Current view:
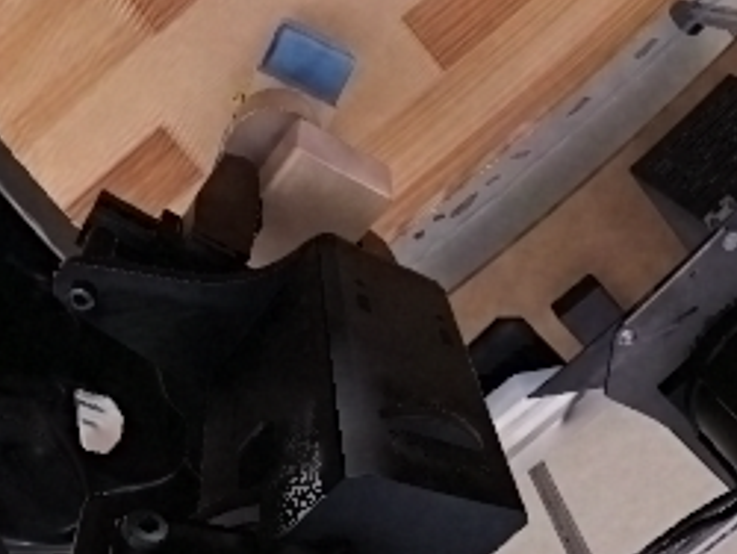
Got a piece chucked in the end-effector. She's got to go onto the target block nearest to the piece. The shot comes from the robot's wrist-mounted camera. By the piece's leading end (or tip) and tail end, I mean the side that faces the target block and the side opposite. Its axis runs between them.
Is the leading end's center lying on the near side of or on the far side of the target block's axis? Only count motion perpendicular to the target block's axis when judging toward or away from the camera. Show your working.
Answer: Leading end at (286, 215), target block at (274, 156)
Gap along the axis ≈ 12.1 mm
Pushed straight on, it lands at (287, 200)
Its miss has a component of 43.0 px to the far side
Scale that way ≈ 3.23 px/mm
Offset = 43.0 / 3.23 = 13.3 mm
Answer: far side
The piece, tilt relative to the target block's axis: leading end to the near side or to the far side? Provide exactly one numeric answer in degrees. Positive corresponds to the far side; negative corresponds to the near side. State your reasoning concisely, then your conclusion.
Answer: If it were straight, the piece would be seen about 22° from end-on
It's seen about 40° from end-on
Its tail end leans 40 - 22 = 18° to the far side, so its leading end points to the near side
Answer: -18
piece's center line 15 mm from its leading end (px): (282, 251)
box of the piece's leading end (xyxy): [192, 113, 393, 298]
